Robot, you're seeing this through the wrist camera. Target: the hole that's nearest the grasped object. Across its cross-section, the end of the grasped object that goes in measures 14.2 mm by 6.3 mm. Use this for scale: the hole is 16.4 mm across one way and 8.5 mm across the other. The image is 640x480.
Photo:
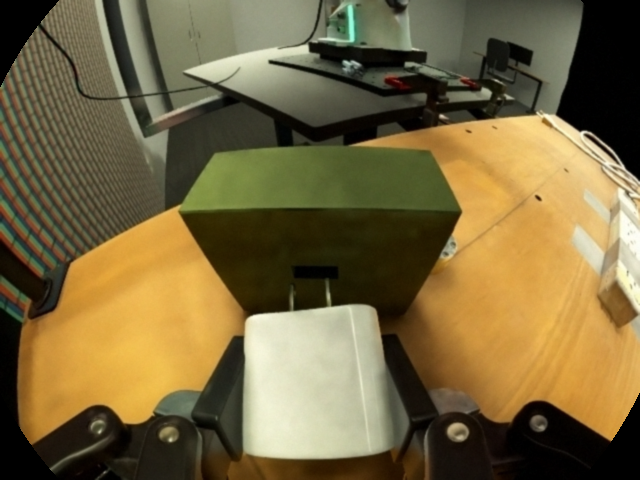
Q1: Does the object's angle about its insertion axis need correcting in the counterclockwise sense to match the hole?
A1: No.
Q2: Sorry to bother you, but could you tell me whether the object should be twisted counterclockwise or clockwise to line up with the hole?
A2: Clockwise
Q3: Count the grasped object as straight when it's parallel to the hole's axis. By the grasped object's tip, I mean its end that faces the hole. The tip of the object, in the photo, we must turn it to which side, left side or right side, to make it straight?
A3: right
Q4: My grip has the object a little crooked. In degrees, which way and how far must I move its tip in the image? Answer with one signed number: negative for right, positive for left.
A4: -6.6°
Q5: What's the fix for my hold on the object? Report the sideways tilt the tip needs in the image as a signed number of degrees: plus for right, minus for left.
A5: 6.6°
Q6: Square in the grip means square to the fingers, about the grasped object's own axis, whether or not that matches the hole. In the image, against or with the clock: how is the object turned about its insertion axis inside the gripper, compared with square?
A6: against the clock
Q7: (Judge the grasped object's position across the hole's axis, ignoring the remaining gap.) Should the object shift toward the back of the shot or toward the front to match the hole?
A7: Toward the front
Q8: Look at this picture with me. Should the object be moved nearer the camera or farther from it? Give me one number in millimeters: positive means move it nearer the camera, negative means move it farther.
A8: +4.6 mm
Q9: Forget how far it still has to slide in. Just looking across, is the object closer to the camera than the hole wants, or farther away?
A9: farther away
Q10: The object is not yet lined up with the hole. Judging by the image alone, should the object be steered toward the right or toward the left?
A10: Toward the right
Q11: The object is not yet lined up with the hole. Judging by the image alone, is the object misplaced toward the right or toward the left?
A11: Toward the left
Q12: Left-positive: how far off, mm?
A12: 1.5 mm
